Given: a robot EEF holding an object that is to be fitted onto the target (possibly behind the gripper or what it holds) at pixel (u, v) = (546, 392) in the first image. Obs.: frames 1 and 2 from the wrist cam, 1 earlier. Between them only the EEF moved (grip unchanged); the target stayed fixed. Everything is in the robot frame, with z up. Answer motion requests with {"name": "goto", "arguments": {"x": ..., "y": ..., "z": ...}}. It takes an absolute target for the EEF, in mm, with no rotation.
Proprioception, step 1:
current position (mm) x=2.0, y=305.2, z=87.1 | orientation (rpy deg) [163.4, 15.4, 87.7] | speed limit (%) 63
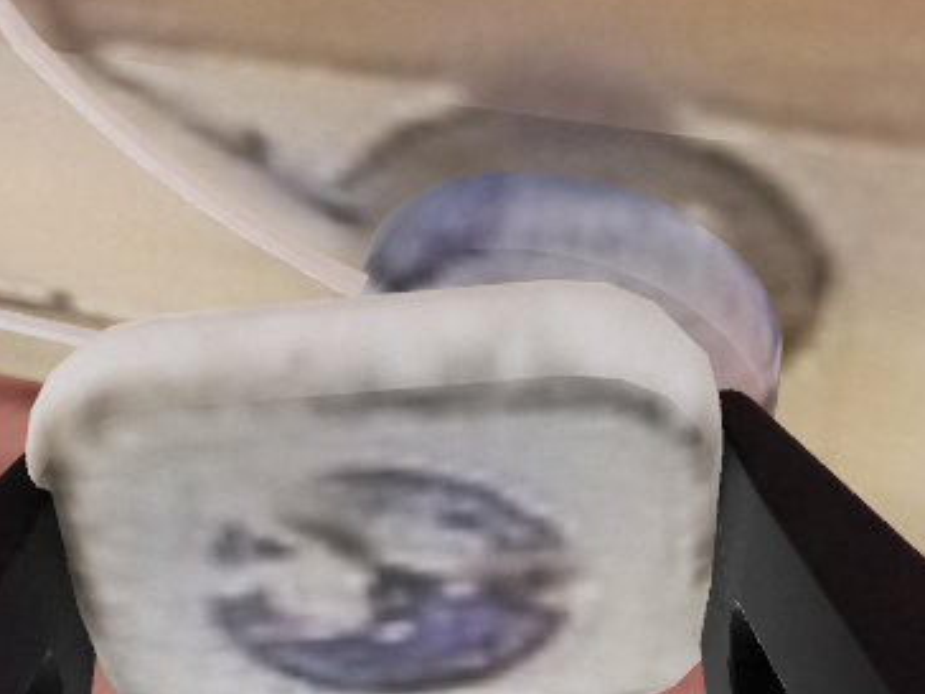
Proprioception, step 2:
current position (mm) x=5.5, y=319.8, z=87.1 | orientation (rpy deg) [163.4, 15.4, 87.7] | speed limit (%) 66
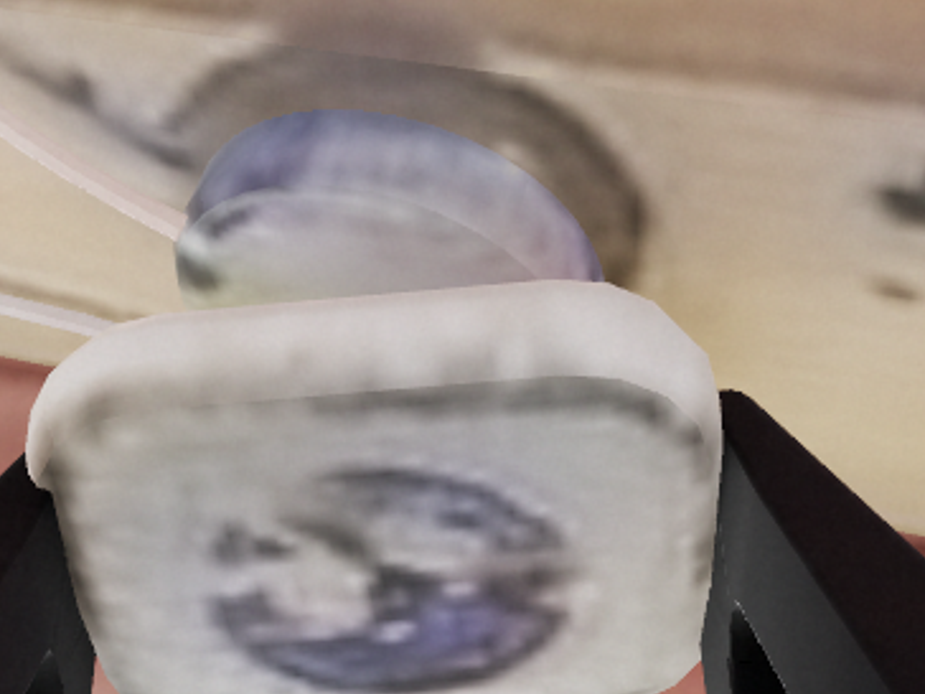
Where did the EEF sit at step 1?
x=2.0, y=305.2, z=87.1
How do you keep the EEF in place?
{"name": "goto", "arguments": {"x": 5.5, "y": 319.8, "z": 87.1}}
